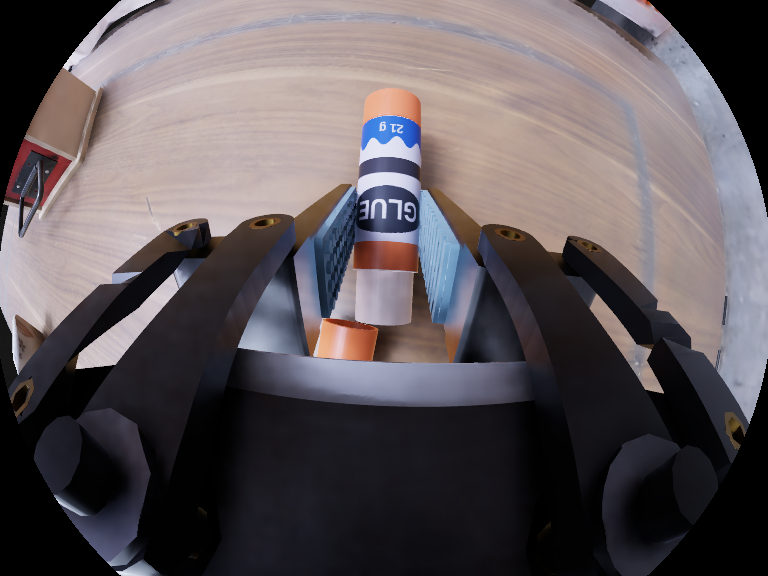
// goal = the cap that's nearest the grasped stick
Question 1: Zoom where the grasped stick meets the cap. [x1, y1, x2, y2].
[260, 120, 580, 440]
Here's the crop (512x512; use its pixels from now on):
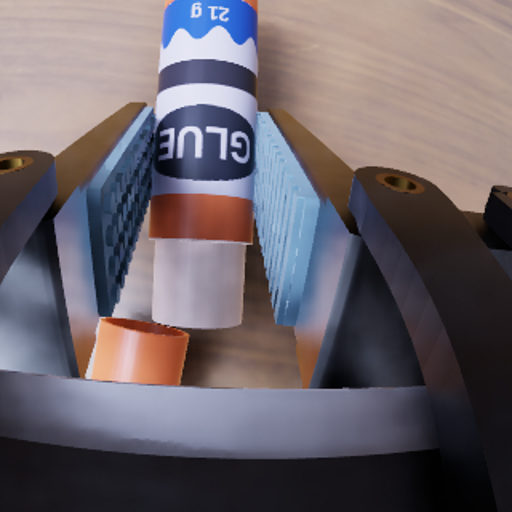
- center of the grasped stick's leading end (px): (196, 320)
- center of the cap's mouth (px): (145, 326)
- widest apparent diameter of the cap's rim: 80 px
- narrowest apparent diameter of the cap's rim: 10 px
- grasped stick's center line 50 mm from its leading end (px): (205, 126)
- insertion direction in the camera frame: [-0.19, 0.98, -0.03]
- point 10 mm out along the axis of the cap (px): (151, 292)
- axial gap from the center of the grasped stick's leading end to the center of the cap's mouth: 5.8 mm
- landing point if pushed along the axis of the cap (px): (192, 342)

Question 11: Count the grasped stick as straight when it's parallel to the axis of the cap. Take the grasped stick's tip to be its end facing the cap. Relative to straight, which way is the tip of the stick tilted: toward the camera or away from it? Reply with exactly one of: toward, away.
away

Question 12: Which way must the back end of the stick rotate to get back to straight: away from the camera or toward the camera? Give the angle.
Away from the camera, 4°

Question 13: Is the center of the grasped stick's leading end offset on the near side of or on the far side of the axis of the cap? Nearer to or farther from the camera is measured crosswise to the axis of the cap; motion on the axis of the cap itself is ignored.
near side

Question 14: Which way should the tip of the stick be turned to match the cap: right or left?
Left

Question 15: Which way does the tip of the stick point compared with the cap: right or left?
Right
